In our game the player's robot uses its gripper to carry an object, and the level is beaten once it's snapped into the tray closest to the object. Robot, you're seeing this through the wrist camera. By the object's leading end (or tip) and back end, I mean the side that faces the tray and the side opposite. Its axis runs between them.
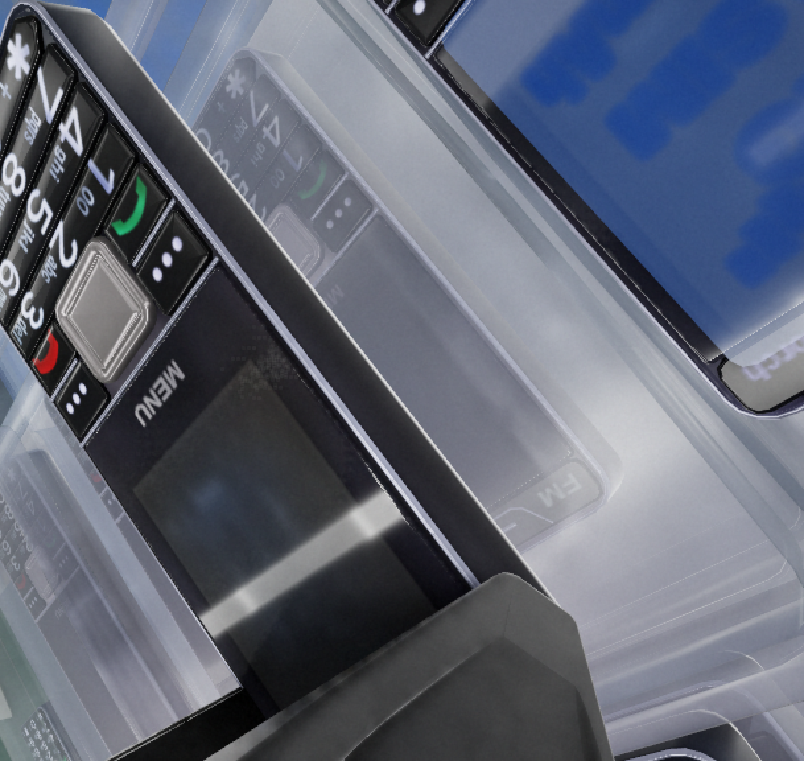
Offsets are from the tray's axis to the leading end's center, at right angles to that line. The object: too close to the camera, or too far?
Too far

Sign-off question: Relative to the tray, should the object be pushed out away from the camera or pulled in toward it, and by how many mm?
In toward the camera, 3.2 mm

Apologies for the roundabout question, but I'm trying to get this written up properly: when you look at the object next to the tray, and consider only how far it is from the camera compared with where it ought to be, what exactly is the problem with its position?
It's too far from the camera

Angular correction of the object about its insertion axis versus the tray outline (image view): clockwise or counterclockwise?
counterclockwise

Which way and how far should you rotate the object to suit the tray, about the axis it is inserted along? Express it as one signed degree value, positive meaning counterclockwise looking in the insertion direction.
+2.1°

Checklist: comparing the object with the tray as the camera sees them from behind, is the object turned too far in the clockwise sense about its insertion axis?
Yes

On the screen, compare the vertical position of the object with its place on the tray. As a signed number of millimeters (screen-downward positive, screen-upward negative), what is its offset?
+0.9 mm

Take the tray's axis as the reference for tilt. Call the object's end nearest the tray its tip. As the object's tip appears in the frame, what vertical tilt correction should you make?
Tip tilted down

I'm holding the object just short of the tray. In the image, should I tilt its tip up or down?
Down
